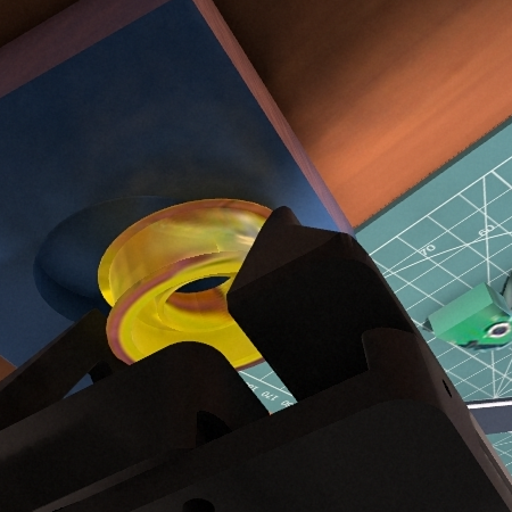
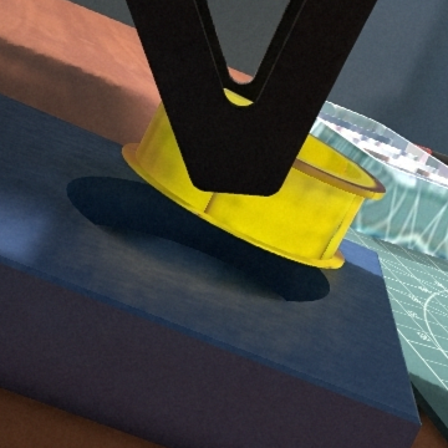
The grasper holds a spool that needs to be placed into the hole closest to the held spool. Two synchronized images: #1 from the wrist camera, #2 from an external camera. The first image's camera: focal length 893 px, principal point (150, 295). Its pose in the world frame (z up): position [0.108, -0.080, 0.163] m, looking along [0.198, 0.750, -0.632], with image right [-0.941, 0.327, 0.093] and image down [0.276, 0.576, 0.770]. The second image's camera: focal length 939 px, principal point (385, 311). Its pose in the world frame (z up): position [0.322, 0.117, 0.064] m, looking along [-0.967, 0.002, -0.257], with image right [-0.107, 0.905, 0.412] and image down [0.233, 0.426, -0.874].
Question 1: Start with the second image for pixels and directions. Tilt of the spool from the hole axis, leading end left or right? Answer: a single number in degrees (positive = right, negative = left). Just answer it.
-5.0
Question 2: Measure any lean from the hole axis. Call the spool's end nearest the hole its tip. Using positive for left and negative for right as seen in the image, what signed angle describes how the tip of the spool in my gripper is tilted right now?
5.0°
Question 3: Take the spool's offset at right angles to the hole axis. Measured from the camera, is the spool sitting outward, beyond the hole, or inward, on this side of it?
Outward
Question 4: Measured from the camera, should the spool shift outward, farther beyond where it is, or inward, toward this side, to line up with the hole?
Inward
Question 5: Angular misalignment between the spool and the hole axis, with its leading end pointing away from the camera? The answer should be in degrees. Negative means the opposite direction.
-1.1
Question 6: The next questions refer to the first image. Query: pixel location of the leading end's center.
(197, 266)
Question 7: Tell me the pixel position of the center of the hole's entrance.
(136, 269)
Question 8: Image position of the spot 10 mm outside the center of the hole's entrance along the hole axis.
(140, 300)
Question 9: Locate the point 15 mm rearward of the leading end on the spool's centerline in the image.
(209, 317)
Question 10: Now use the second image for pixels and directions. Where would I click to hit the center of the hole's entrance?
(204, 236)
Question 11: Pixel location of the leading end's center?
(236, 205)
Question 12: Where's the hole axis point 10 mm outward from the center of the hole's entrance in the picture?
(223, 187)
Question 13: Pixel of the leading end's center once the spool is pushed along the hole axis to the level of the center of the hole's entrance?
(228, 225)
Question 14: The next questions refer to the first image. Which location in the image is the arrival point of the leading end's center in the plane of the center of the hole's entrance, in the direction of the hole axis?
(195, 253)
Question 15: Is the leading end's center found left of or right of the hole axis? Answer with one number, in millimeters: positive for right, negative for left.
14.9
